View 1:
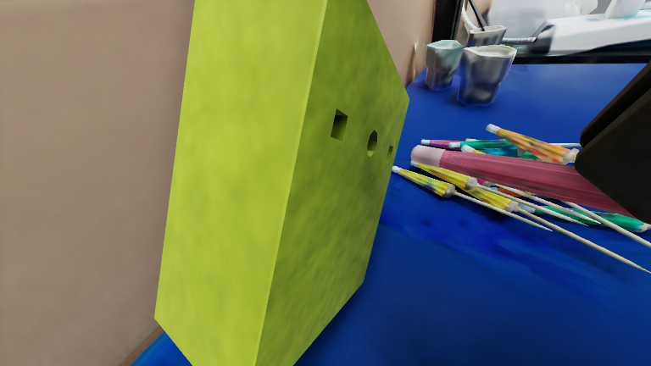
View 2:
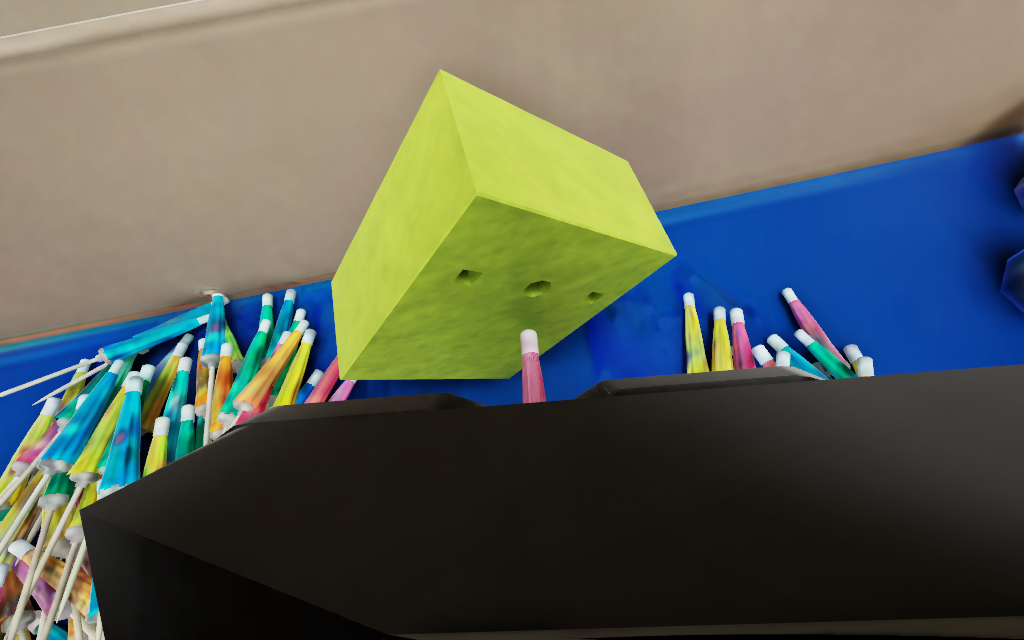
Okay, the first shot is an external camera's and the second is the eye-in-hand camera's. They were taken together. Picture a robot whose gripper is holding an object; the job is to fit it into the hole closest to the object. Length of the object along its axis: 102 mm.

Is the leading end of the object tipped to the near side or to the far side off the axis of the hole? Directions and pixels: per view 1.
Far side

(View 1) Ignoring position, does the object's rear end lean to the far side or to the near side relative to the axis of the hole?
Near side
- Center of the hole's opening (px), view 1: (372, 143)
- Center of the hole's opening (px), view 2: (537, 289)
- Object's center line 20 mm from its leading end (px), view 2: (533, 393)
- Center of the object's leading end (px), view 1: (412, 153)
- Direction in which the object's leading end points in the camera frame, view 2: [-0.06, -0.85, 0.52]

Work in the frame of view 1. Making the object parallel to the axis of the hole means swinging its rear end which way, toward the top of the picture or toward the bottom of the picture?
Up

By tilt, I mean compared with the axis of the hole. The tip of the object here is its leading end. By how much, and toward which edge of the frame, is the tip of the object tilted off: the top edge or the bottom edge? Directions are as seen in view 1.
1.7° toward the top edge
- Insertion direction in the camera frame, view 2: [-0.26, -0.86, 0.44]
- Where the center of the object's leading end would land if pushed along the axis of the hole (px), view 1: (363, 144)
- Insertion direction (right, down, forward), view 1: [-0.84, -0.24, 0.48]
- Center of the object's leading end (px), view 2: (528, 331)
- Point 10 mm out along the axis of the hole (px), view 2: (545, 315)
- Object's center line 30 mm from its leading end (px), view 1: (558, 182)
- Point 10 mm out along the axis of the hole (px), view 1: (400, 148)

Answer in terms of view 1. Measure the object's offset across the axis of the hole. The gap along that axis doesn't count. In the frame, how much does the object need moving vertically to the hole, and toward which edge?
1 mm, toward the top edge

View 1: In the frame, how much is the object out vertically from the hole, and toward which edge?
1 mm, toward the bottom edge
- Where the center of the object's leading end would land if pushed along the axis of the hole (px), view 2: (514, 288)

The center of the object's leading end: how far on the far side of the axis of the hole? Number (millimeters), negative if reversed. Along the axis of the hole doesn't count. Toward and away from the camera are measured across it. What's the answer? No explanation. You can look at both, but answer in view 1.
-8

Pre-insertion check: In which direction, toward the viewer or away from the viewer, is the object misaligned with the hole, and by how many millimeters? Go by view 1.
Toward the viewer, 8 mm
